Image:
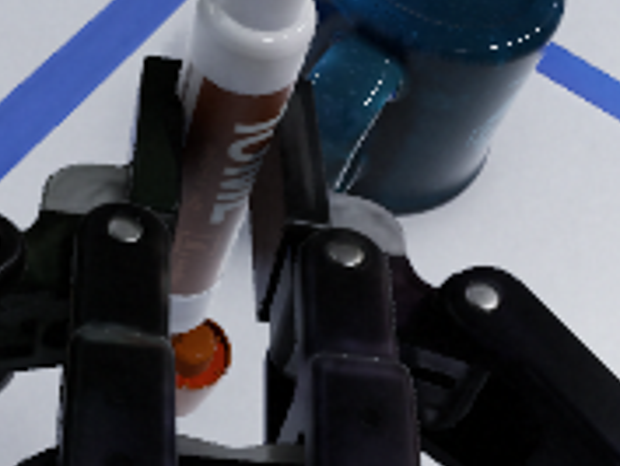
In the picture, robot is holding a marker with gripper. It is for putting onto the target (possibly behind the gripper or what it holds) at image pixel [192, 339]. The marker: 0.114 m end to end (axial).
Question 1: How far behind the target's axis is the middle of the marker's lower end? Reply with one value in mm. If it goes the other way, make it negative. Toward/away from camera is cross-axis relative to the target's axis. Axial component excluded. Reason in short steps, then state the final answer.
Leading end at (168, 296), target at (192, 339)
Gap along the axis ≈ 4.4 mm
Pushed straight on, it lands at (166, 305)
Its miss has a component of 23.8 px away from the viewer
Scale that way ≈ 4.15 px/mm
Offset = 23.8 / 4.15 = 5.7 mm
Answer: 5.7

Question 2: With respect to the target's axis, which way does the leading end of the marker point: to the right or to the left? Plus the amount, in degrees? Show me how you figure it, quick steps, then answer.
Leading end at (168, 296)
50 mm back along its center line: (210, 164)
If it were straight, that would be at (209, 164)
The difference has a component of 1.0 px to the right
At about 5.83 px/mm, that's 1.0 / 5.83 = 0.2 mm
Its back end leans asin(0.2 / 50) = 0° that way
Answer: 0 deg

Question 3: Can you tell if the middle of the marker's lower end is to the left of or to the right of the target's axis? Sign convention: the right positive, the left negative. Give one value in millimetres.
-7.7
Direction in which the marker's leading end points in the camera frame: [-0.18, 0.68, 0.71]
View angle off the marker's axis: 28 deg
